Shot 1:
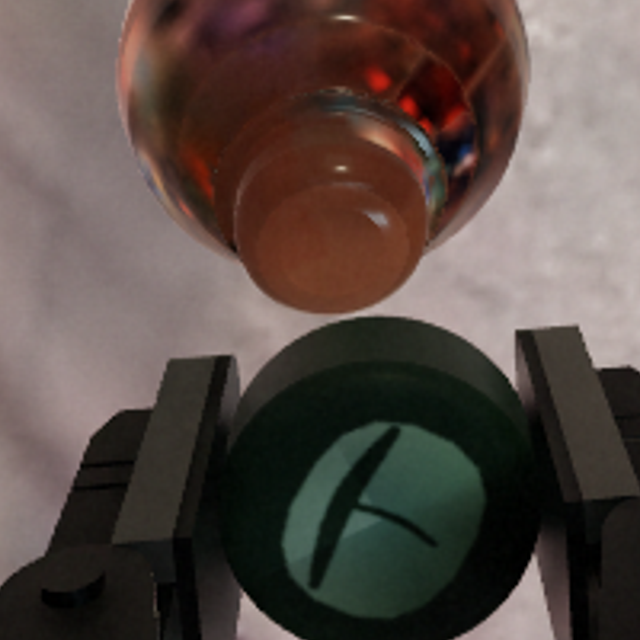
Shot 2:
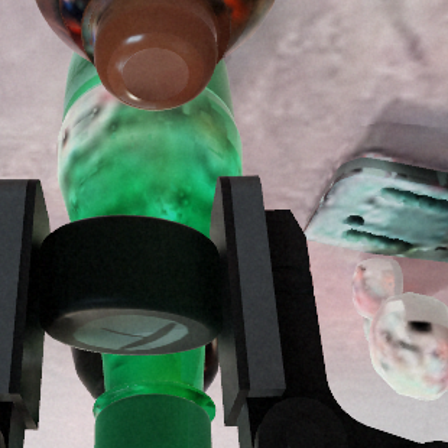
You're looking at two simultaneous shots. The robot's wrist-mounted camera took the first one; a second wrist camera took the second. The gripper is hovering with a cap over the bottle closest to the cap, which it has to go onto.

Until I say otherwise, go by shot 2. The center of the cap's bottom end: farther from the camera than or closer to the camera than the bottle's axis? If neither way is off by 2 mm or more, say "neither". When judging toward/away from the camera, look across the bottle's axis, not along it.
Farther
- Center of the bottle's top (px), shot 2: (155, 75)
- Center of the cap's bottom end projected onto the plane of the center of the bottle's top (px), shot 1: (367, 221)
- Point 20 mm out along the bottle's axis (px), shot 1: (335, 349)
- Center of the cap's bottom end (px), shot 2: (129, 247)
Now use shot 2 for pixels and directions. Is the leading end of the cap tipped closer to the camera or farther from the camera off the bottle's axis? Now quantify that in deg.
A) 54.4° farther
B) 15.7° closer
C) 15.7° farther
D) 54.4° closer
B
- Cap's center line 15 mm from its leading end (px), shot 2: (129, 330)
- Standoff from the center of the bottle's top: 42.1 mm
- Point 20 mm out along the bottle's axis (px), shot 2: (156, 141)
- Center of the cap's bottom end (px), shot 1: (382, 446)
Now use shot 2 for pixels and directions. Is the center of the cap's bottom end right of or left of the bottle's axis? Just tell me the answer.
Left
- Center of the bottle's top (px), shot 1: (333, 252)
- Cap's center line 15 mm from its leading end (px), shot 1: (385, 519)
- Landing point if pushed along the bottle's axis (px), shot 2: (132, 91)
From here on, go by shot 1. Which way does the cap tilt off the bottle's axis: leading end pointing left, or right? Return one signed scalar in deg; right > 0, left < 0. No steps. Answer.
1.0
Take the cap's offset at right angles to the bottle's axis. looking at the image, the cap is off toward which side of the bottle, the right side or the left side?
the right side
